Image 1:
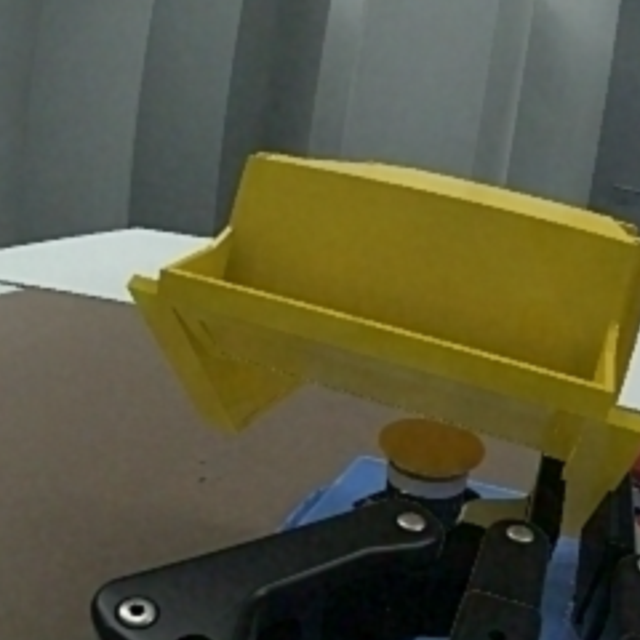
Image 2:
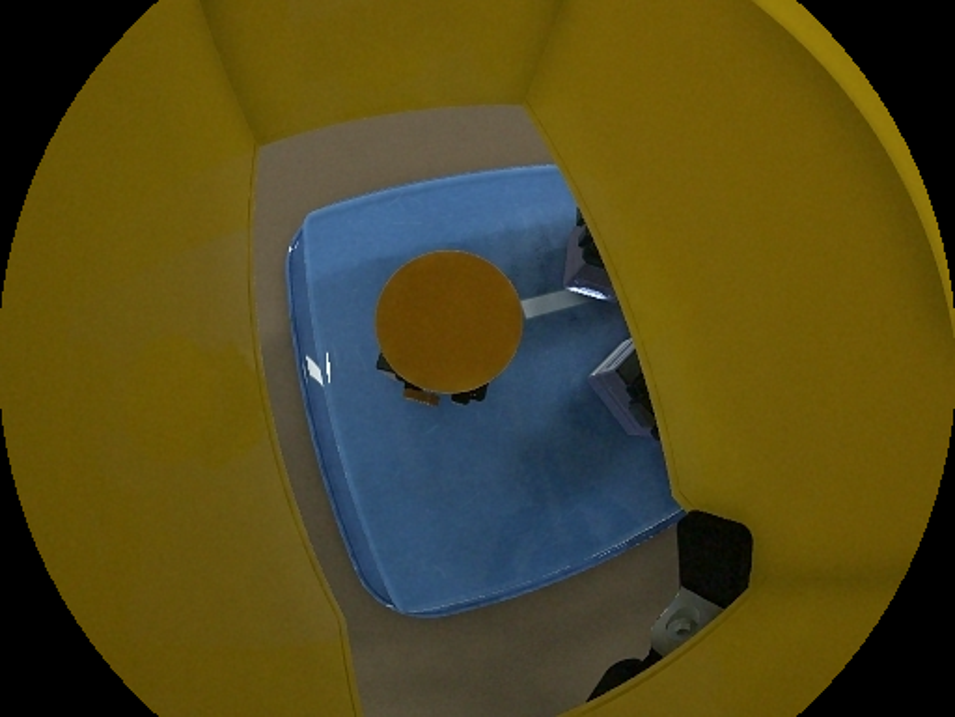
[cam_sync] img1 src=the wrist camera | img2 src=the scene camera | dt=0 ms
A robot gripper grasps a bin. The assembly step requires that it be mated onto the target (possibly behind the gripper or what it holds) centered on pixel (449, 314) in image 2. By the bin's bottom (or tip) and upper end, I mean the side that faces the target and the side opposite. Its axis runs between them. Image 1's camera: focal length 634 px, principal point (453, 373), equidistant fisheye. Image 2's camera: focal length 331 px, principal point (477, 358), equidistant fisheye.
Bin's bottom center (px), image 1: (438, 398)
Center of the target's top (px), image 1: (432, 434)
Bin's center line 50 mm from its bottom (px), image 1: (468, 266)
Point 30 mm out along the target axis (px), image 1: (444, 356)
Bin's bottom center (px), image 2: (438, 274)
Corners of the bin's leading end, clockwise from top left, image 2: (232, 138), (538, 90), (698, 480), (304, 626)
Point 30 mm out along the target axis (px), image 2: (452, 261)
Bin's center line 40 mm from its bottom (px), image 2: (461, 140)
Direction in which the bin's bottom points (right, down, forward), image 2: [-0.17, 0.18, 0.97]
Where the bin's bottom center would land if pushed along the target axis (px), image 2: (439, 293)
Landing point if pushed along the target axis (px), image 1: (433, 428)
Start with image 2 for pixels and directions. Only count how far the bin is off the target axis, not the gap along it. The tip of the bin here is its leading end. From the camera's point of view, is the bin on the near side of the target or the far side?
The far side.
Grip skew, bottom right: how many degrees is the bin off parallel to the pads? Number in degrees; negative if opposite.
0
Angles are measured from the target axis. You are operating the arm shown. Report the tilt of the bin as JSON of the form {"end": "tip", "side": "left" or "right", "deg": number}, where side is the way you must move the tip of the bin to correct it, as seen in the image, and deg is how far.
{"end": "tip", "side": "right", "deg": 4}
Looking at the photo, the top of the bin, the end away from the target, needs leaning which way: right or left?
left
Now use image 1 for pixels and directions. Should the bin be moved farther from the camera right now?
No
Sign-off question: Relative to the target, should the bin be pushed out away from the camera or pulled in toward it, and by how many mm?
In toward the camera, 6 mm
